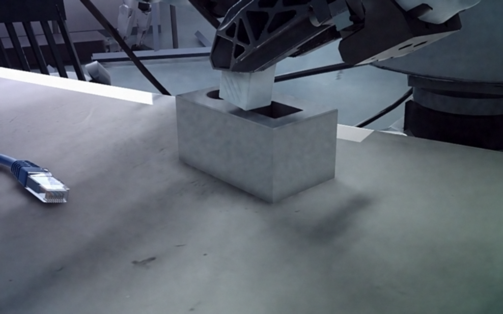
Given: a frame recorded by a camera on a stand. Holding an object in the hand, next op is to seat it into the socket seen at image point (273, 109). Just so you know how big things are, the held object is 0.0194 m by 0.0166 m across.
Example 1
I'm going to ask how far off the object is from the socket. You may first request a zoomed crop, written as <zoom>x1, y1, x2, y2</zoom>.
<zoom>80, 0, 310, 230</zoom>
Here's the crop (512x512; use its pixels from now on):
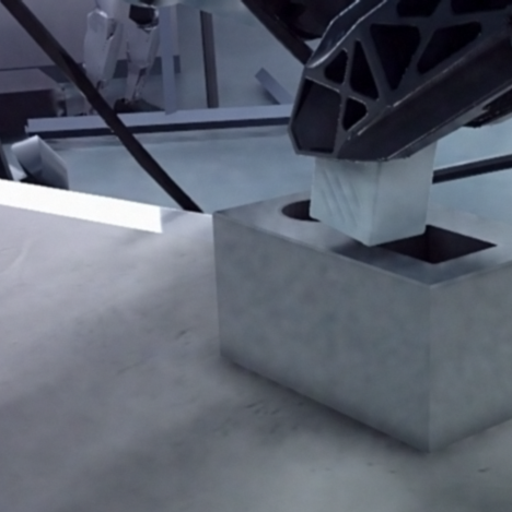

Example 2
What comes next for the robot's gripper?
Tilt the object's rear end 7 degrees to the left and 4 degrees further from the camera, pivoting on its bottom. Shift the object 14 mm to the right. Then guide it straight in.

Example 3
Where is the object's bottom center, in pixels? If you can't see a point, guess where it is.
(366, 225)

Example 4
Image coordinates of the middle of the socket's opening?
(430, 243)

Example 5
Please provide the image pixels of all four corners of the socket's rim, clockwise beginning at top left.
(362, 241), (427, 223), (499, 245), (434, 264)

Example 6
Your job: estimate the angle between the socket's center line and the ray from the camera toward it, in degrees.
73 degrees

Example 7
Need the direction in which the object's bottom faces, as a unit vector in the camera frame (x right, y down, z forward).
[-0.12, 0.89, 0.44]

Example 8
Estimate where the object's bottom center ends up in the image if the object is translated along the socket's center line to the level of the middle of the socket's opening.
(366, 244)
